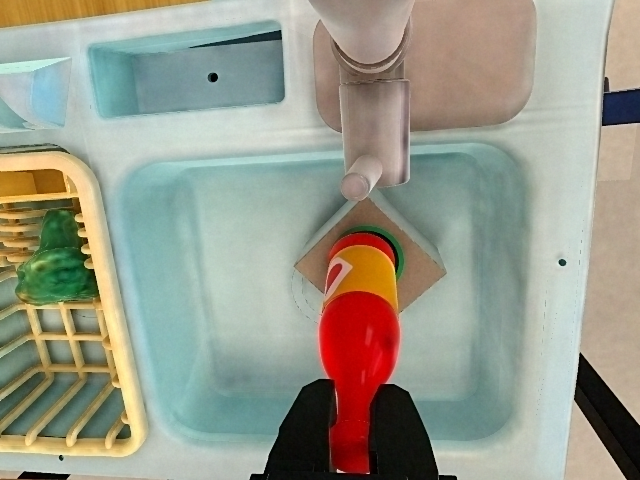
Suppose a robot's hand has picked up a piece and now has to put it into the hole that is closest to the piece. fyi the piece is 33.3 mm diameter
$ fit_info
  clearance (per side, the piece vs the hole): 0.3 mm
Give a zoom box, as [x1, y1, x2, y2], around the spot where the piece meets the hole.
[220, 150, 530, 460]
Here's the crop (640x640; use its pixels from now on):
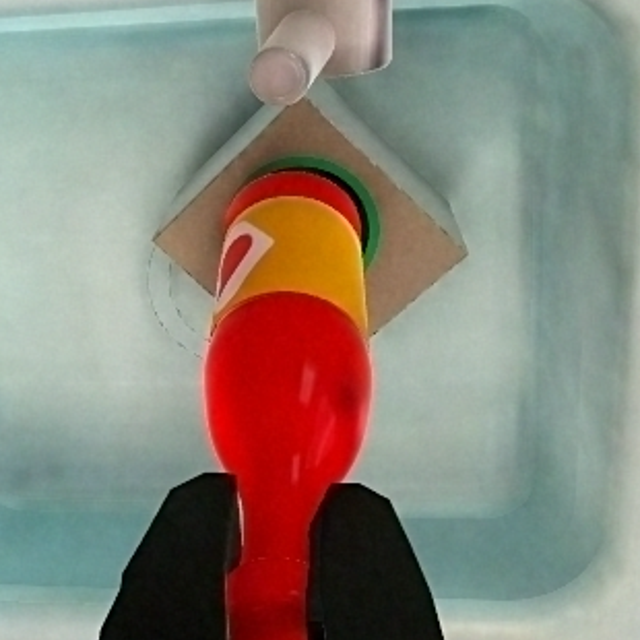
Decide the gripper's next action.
Tilt the piece's back end 2° left and 14° towards the camera, pivoting on its leading end. Move the piece 2 mm right and 3 mm away from the camera. Then slide it straight in.
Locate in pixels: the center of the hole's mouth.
(301,230)
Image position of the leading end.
(292,225)
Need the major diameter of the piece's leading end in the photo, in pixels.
134
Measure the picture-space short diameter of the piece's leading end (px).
110
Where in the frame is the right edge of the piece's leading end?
(359,231)
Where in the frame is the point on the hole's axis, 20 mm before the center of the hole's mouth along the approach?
(299,259)
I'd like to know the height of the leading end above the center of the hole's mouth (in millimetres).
5
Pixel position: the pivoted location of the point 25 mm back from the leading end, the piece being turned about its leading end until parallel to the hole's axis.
(288,263)
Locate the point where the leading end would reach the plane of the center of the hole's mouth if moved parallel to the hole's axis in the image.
(293,219)
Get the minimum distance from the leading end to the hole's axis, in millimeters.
4
